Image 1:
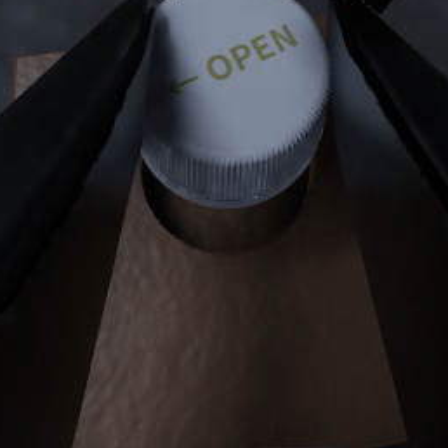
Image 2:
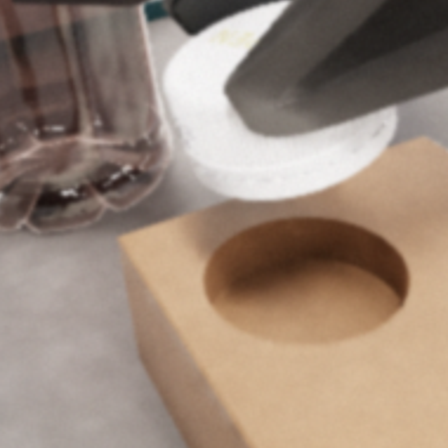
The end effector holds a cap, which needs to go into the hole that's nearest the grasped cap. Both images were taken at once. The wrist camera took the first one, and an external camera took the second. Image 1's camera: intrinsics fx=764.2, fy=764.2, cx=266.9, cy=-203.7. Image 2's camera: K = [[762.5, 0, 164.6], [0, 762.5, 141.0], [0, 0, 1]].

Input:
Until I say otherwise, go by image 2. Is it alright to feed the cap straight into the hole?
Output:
Not yet. Tilt the cap's top 11° right and 4° away from the camera, pivoting on its leading end. Move the cap 0.8 mm right and 0.8 mm away from the camera. Then guide it straight in.
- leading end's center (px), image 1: [228, 108]
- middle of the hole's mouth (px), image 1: [227, 151]
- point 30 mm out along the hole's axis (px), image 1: [232, 108]
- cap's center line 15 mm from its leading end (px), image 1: [231, 59]
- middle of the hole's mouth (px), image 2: [303, 273]
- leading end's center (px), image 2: [291, 136]
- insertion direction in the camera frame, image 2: [0.13, 0.88, 0.46]
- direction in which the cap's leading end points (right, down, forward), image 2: [0.32, 0.82, 0.48]
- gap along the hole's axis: 25.6 mm
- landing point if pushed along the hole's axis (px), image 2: [298, 276]
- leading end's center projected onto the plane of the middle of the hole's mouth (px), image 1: [225, 146]
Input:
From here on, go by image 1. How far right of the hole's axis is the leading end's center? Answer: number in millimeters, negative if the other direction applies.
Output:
-0.5
